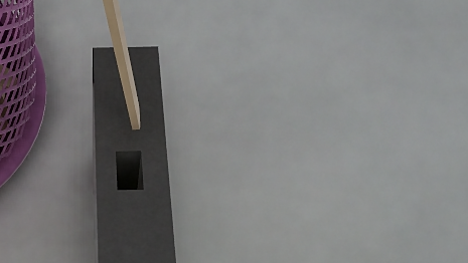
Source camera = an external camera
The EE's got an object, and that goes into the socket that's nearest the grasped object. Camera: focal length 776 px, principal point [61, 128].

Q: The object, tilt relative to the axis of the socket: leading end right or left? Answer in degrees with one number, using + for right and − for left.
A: +7

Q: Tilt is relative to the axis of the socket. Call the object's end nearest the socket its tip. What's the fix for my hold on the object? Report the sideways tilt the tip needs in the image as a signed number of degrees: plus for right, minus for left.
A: -7°

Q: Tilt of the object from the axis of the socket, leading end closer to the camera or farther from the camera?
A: farther

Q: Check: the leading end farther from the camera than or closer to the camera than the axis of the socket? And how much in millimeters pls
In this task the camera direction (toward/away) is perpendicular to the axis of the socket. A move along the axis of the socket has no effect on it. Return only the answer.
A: farther, 10 mm

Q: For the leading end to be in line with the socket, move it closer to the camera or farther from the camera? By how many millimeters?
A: closer, 10 mm
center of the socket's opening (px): [129, 170]
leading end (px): [136, 121]
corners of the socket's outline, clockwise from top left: [115, 151], [141, 150], [143, 189], [117, 190]
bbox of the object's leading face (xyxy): [132, 109, 140, 133]
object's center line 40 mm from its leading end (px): [111, 4]
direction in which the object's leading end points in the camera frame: [0.17, 0.39, 0.90]
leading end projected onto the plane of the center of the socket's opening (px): [135, 126]
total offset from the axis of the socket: 10 mm
